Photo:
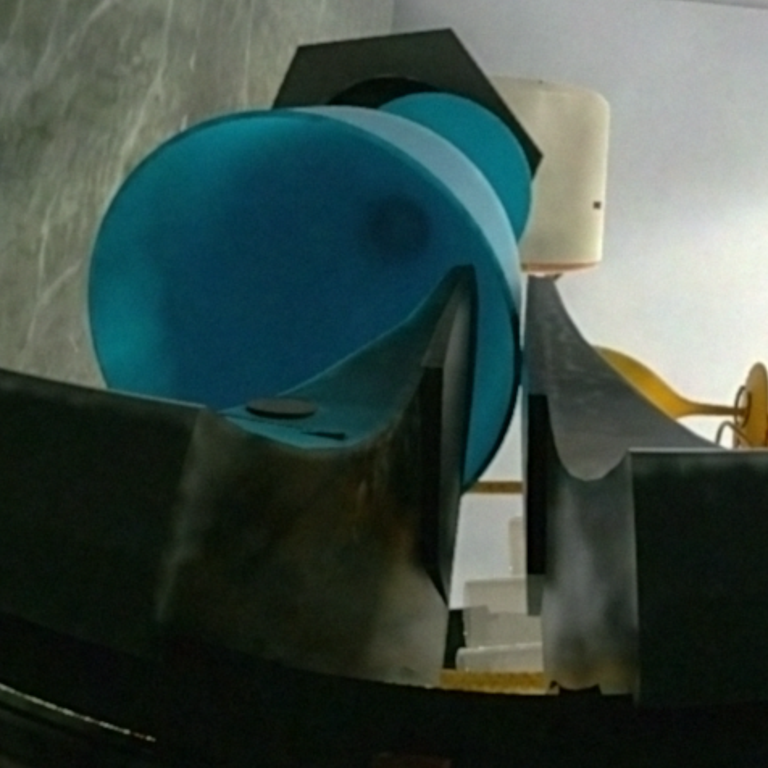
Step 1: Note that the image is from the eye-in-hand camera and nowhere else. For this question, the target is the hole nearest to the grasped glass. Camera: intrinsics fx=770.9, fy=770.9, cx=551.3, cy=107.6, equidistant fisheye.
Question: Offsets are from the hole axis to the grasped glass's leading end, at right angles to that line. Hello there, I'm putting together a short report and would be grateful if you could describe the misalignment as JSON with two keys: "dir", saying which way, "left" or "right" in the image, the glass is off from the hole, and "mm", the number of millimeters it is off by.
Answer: {"dir": "right", "mm": 19.2}
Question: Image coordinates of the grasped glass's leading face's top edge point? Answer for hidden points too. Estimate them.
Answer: [430, 93]
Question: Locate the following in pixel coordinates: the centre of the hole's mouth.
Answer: [386, 172]
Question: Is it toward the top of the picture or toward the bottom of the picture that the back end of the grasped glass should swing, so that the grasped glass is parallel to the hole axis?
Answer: up
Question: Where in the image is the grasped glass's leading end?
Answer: [432, 193]
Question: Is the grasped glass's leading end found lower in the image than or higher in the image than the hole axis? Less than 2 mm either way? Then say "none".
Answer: lower
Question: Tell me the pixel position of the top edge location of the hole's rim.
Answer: [387, 74]
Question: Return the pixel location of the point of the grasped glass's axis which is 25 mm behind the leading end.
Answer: [420, 204]
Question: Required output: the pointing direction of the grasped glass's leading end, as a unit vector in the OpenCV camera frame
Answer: [0.01, -0.06, 1.00]
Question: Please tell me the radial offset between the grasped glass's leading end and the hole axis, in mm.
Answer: 20.6
